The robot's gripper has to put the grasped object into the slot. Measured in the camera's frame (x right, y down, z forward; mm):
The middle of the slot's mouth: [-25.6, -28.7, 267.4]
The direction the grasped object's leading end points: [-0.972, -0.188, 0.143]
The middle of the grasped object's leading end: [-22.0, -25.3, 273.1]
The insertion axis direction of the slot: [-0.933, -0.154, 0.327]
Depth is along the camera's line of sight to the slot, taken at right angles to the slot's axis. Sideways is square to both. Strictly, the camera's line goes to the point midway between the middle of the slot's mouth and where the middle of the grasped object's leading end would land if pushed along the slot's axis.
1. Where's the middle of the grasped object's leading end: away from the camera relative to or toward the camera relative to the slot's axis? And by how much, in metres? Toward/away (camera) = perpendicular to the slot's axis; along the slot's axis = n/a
Away, 0.0064 m
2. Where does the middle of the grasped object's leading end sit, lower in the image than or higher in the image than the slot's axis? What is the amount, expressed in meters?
Lower, 0.0034 m
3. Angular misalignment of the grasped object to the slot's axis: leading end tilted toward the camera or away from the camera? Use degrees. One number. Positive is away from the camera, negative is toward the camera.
-11
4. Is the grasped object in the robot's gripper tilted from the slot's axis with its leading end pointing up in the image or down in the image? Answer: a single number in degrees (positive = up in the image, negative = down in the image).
3
